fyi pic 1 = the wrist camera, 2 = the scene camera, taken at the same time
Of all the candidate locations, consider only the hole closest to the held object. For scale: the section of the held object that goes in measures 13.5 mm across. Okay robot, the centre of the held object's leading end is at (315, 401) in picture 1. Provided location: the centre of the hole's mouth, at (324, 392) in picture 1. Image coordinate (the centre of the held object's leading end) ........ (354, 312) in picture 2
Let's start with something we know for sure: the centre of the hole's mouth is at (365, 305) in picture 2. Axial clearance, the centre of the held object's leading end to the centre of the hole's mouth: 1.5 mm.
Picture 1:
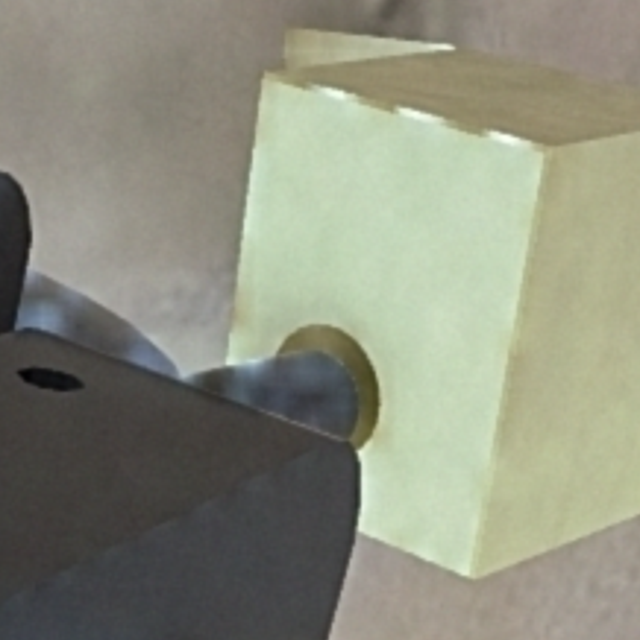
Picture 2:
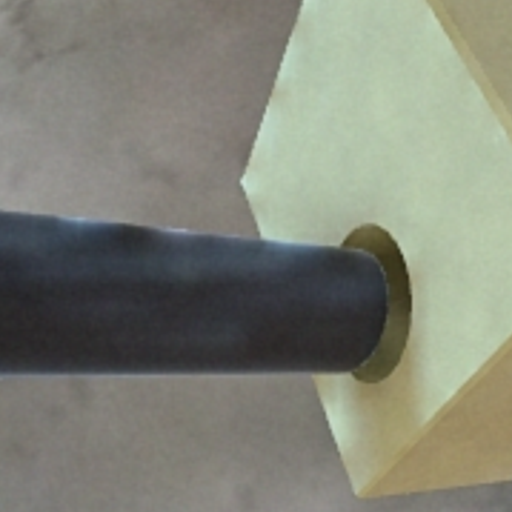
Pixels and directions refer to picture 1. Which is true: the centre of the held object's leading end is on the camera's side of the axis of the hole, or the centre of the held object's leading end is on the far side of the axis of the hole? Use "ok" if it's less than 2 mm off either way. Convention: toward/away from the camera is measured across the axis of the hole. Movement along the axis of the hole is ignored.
ok
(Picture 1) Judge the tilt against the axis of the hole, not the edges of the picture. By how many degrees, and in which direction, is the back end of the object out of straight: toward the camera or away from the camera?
9°, toward the camera
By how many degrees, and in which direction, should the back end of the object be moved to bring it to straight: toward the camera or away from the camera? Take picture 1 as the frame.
9°, away from the camera
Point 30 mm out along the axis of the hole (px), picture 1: (138, 444)
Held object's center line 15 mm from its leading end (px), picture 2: (207, 305)
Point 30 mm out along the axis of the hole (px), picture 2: (60, 337)
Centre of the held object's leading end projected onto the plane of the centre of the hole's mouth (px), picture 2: (368, 311)
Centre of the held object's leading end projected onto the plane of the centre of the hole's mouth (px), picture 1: (324, 399)
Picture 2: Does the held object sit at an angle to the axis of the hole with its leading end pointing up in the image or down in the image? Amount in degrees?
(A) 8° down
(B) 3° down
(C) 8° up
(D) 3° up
A
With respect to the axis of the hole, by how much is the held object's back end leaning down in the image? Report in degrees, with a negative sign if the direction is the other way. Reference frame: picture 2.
-8
